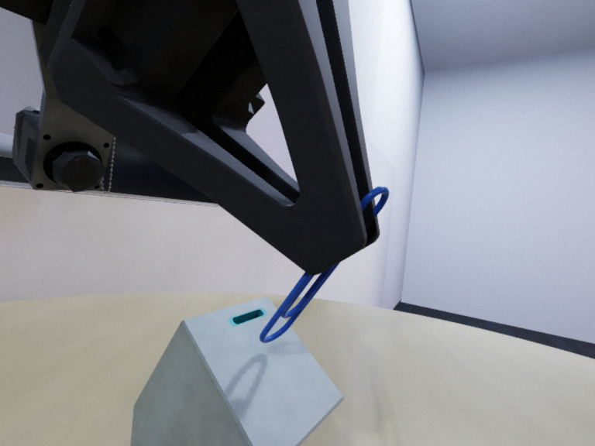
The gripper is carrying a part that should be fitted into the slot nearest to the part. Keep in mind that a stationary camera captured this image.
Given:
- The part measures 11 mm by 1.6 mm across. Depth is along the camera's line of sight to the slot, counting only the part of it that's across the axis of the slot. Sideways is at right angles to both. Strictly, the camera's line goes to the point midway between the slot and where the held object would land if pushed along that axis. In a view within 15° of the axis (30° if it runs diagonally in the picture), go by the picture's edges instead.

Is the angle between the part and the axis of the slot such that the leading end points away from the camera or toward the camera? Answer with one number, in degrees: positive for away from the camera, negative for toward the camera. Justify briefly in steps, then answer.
If it were straight, the part would be seen about 47° from end-on
It's seen about 48° from end-on
Its tail end leans 48 - 47 = 1° away from the camera, so its leading end points toward the camera
=> -1
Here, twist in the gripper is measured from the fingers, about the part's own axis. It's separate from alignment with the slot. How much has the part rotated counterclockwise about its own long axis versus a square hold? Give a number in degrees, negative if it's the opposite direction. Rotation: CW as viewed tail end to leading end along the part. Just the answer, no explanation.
-12
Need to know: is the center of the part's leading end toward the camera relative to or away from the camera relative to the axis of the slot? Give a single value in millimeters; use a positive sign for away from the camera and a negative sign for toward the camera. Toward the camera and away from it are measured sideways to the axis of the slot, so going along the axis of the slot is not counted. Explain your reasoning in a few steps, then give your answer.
Leading end at (267, 340), slot at (248, 316)
Gap along the axis ≈ 2.6 mm
Pushed straight in, it lands at (263, 346)
Its miss has a component of 14.7 px toward the camera
Scale that way ≈ 2.57 px/mm
Offset = 14.7 / 2.57 = 5.7 mm
=> -5.7
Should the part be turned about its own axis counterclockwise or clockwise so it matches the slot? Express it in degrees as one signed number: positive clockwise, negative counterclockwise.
-3
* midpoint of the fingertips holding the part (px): (347, 257)
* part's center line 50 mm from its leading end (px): (382, 188)
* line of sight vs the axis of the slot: 48 degrees
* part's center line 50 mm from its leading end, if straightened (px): (384, 189)
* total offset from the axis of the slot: 10.1 mm
